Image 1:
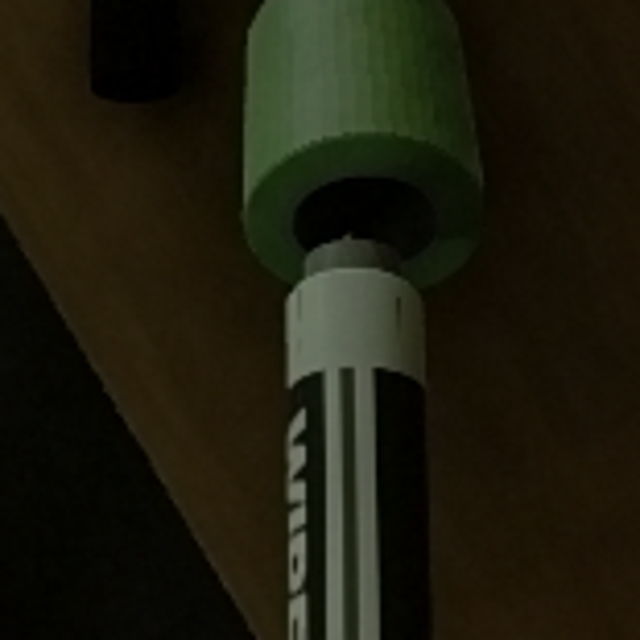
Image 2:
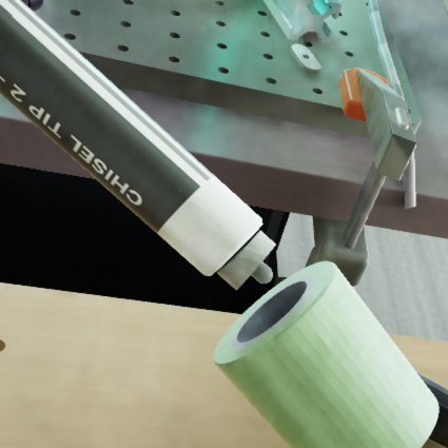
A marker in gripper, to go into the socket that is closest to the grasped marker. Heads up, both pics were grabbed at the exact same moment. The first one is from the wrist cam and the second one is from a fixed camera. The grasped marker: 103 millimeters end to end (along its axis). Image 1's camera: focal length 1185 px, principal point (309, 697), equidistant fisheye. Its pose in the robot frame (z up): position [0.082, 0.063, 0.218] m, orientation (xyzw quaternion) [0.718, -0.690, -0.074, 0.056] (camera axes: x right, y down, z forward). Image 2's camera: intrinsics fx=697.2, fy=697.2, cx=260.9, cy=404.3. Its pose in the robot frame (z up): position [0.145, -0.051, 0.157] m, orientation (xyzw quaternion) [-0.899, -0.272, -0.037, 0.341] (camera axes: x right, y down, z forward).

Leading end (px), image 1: (353, 235)
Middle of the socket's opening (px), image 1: (365, 224)
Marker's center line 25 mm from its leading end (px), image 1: (356, 403)
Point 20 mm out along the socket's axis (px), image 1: (372, 333)
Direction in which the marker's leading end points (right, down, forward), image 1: [0.00, -0.99, 0.15]
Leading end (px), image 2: (270, 280)
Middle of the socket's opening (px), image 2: (271, 311)
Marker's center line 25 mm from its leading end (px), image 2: (183, 200)
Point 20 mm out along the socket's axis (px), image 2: (213, 240)
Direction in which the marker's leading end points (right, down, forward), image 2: [0.74, 0.65, 0.17]
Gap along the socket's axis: 6 mm
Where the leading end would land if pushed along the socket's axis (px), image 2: (286, 300)
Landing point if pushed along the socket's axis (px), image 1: (351, 206)
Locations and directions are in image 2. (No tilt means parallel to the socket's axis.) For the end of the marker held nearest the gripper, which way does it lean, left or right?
left
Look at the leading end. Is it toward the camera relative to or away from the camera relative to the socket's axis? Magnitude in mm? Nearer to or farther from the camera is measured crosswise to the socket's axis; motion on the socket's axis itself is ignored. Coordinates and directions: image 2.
1 mm toward
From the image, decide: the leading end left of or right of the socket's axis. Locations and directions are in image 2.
Right
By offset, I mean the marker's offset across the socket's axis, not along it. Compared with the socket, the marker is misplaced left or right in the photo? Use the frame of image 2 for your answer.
Right
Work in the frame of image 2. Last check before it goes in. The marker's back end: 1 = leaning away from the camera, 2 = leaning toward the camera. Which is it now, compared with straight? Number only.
1
